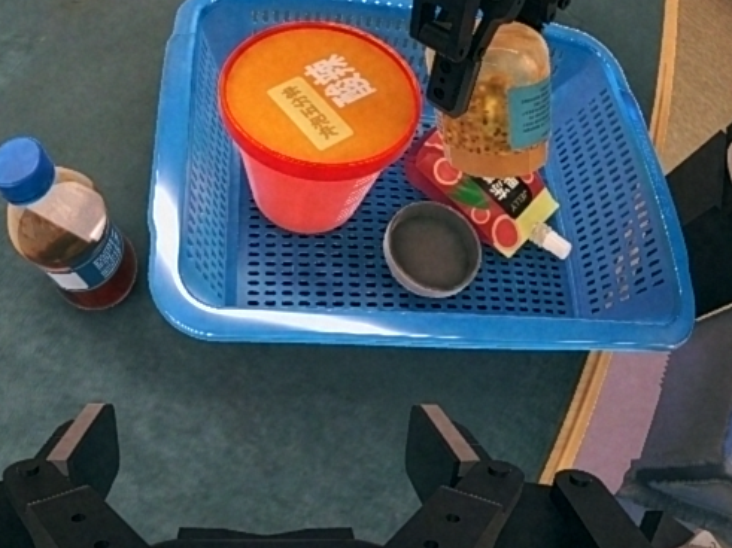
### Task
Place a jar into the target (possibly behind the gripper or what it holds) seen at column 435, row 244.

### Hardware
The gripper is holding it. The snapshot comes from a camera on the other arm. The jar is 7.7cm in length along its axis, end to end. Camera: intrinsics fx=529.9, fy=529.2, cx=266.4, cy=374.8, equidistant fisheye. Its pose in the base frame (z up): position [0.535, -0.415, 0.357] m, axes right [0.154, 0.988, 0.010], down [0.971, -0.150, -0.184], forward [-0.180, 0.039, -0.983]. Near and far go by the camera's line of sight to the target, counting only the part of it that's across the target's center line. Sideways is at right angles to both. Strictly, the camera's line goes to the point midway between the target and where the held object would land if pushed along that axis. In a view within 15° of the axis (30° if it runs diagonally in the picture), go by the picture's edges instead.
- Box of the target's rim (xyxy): [390, 204, 478, 288]
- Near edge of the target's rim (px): (411, 278)
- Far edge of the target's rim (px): (457, 214)
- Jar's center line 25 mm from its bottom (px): (493, 114)
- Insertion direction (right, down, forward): [-0.01, 0.18, 0.98]
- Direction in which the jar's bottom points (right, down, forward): [0.29, 0.63, 0.72]
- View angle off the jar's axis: 63 degrees
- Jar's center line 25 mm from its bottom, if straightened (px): (512, 128)
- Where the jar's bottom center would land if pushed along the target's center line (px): (453, 213)

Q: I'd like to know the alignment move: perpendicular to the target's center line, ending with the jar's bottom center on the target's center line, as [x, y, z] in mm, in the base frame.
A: [23.5, -21.1, 0.0]

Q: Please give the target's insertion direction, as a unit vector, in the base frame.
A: [0.00, 0.00, -1.00]

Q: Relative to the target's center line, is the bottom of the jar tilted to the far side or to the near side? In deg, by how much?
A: 14 degrees to the near side

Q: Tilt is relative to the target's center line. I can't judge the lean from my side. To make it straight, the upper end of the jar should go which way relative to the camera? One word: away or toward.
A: toward

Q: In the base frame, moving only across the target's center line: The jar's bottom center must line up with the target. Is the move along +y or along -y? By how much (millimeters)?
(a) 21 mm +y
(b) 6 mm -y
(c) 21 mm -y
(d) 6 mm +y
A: c

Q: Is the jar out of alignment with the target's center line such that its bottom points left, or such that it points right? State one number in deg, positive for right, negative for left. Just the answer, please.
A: 32

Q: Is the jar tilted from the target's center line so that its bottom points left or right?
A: Right

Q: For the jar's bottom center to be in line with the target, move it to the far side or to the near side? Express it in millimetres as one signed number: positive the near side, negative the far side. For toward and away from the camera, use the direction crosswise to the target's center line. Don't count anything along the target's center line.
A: 31

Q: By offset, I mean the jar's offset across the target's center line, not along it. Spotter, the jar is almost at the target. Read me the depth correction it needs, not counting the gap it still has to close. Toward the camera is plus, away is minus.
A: +31 mm
